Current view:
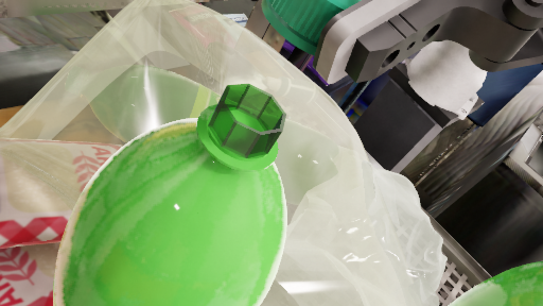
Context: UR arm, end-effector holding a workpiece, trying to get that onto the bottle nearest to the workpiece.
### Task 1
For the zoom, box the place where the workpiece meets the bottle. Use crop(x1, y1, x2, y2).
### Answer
crop(190, 0, 400, 210)
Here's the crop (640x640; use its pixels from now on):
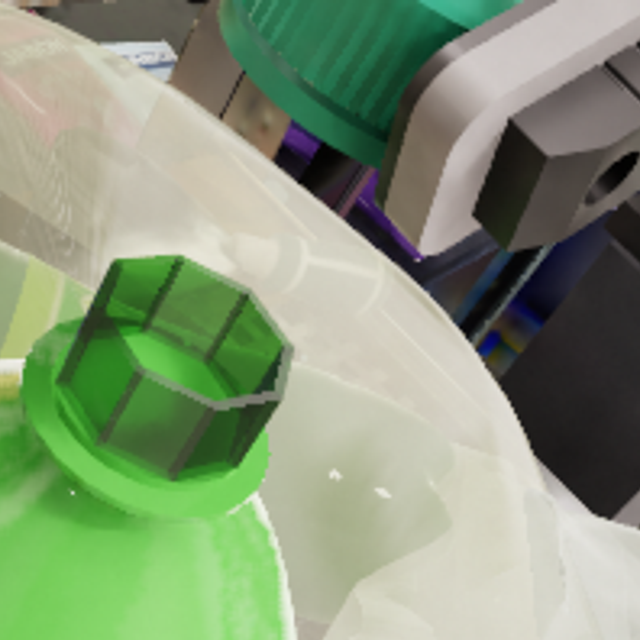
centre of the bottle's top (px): (197, 328)
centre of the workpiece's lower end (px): (354, 80)
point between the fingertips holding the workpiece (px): (337, 7)
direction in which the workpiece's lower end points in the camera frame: [-0.47, 0.63, 0.62]
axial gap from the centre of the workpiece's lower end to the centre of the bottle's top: 0.0353 m
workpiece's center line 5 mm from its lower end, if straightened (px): (378, 39)
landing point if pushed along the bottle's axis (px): (213, 321)
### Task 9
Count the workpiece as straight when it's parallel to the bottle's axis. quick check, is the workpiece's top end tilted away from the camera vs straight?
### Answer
yes
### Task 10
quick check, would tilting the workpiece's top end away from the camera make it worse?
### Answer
yes
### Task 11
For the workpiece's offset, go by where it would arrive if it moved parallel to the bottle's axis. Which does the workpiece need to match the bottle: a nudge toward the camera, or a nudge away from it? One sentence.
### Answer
It needs a nudge toward the camera.
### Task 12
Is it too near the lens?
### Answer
No
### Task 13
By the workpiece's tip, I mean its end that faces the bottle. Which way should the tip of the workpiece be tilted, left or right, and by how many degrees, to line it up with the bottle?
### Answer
Right, 2 degrees
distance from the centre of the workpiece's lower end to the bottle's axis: 0.0030 m
